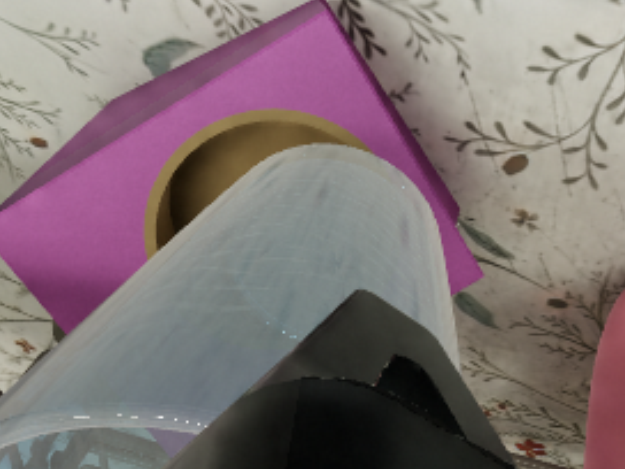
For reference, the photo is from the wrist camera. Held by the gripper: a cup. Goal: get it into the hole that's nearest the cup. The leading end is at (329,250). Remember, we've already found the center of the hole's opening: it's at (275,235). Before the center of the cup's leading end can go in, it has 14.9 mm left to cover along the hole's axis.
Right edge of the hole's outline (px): (390,223)
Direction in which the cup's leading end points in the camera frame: [0.10, -0.34, 0.93]
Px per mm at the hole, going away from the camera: 3.0
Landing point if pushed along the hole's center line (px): (325,232)
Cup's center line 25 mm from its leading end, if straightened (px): (335,284)
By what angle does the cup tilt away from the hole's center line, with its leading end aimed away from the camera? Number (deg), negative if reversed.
-1
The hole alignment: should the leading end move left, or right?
Left
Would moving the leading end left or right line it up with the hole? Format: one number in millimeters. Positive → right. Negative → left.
-16
